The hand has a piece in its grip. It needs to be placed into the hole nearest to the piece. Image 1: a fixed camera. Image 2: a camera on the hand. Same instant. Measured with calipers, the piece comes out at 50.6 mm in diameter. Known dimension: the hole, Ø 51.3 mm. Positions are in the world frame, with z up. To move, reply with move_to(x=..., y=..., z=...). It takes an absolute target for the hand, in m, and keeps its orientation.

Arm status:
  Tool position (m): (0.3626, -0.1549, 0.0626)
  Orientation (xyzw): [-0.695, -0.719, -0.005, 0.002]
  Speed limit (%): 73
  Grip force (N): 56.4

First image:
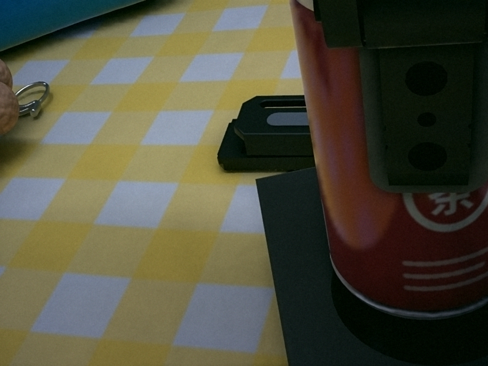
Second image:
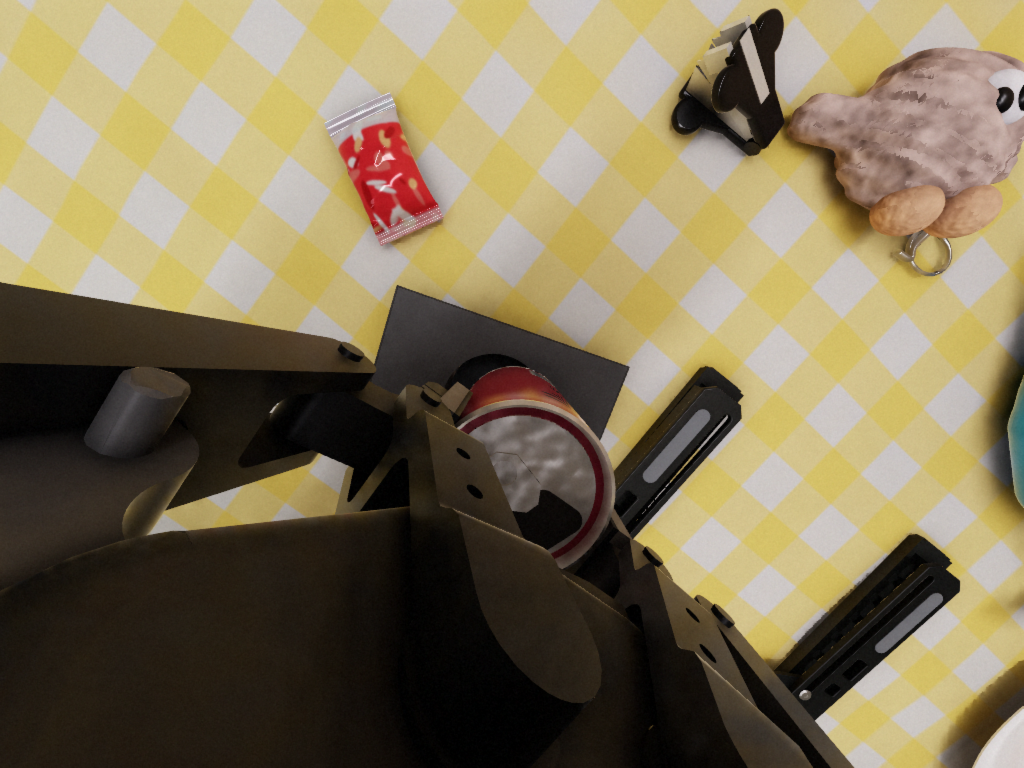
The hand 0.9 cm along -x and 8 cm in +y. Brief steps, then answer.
Now at (0.3626, -0.1549, 0.0626)
Move by (-0.0090, 0.0800, 0.0000)
x: 0.3626 - 0.0090 = 0.3536
y: -0.1549 + 0.0800 = -0.0749
z: 0.0626 + 0.0000 = 0.0626
Final answer: move_to(x=0.3536, y=-0.0749, z=0.0626)
